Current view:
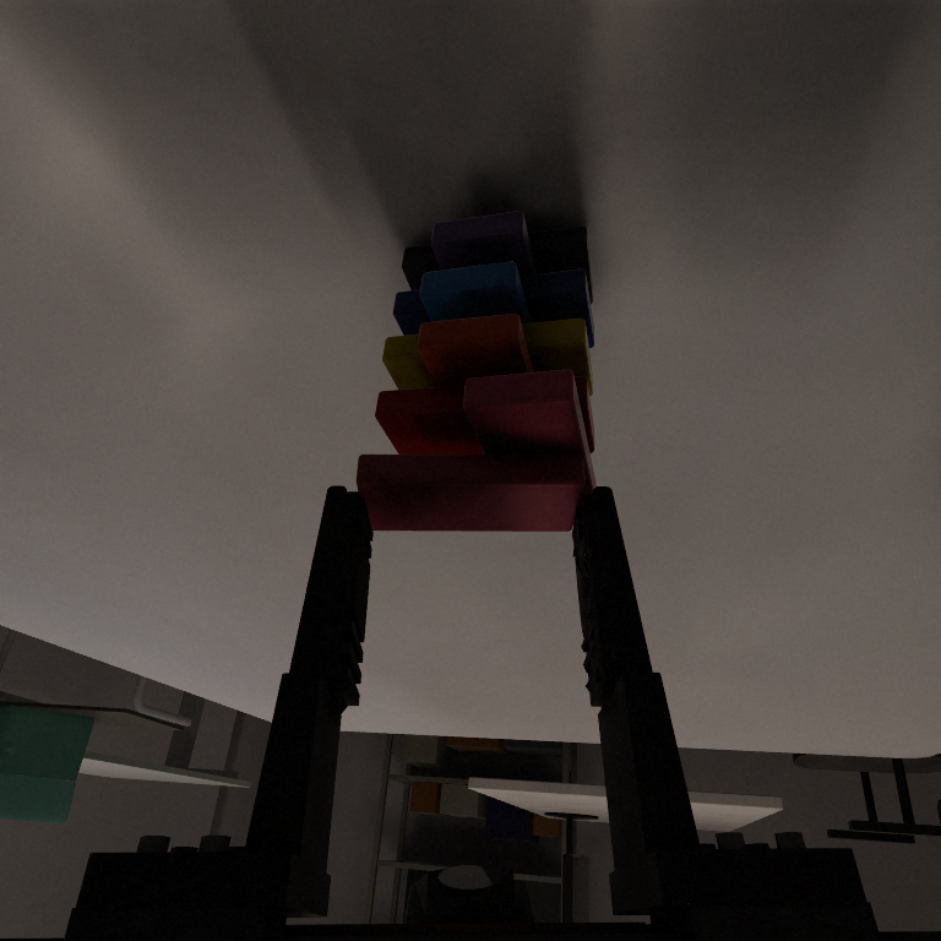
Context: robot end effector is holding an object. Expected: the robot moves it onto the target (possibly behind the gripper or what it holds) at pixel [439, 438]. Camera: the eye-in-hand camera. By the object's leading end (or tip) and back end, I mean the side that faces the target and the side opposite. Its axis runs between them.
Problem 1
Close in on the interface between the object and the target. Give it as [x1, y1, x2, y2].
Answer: [300, 300, 590, 590]
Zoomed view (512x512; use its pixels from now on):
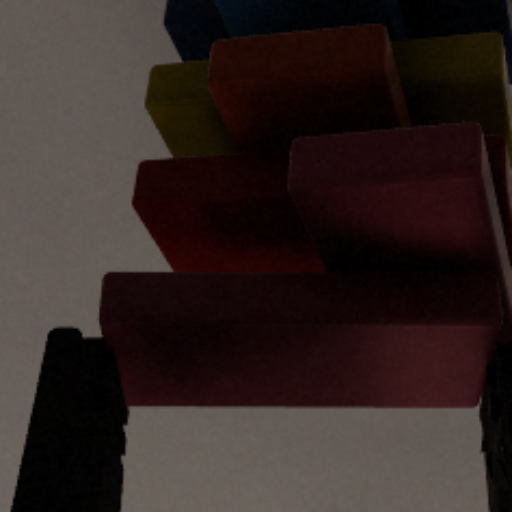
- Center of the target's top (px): (245, 244)
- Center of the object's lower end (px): (299, 317)
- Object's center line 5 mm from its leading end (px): (299, 354)
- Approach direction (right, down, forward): [0.08, -0.88, 0.47]
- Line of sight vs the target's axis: 59°
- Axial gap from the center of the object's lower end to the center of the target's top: 10 mm
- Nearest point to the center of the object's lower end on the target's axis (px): (237, 316)
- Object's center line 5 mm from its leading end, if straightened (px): (296, 356)
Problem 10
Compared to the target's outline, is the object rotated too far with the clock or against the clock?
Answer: with
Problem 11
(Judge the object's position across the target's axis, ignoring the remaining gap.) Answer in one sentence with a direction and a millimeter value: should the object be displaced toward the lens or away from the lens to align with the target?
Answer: It should be displaced 1 mm away from the lens.
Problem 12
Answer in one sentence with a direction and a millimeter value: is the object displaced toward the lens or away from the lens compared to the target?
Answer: It is displaced 1 mm toward the lens.
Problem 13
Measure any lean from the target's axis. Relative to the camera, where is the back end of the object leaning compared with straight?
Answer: Toward the camera
